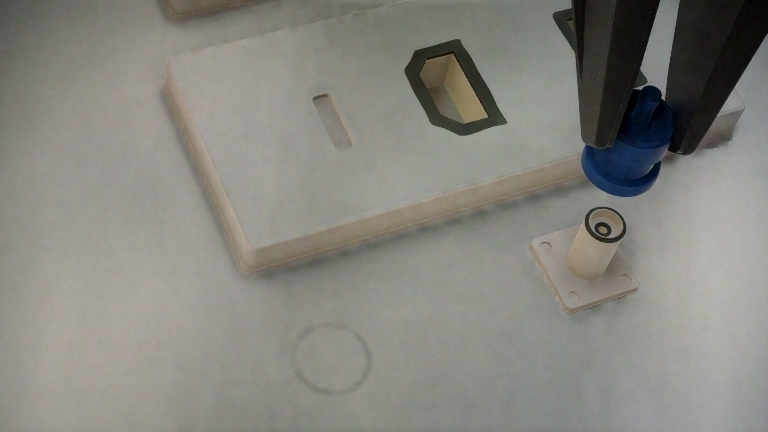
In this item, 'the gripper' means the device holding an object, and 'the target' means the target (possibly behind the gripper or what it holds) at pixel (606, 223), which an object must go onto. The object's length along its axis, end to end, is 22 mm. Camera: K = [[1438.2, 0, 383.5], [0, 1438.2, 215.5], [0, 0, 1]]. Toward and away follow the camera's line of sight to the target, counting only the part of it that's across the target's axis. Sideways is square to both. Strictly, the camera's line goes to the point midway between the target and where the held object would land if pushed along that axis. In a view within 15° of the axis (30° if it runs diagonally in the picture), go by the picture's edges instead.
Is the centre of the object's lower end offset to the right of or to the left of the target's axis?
left

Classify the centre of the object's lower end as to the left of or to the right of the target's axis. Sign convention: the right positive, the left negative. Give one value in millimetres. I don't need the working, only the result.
-2.8

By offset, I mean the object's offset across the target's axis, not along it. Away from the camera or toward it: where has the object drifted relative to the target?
Away from it

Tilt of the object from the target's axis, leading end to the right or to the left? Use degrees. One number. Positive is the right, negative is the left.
1.4
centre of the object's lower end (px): (618, 166)
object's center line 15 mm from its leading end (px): (640, 117)
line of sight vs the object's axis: 39.0°
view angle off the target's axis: 37.1°
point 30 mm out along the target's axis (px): (652, 133)
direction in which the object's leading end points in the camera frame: [-0.12, 0.55, 0.83]
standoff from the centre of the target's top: 16.2 mm
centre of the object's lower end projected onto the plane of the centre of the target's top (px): (595, 213)
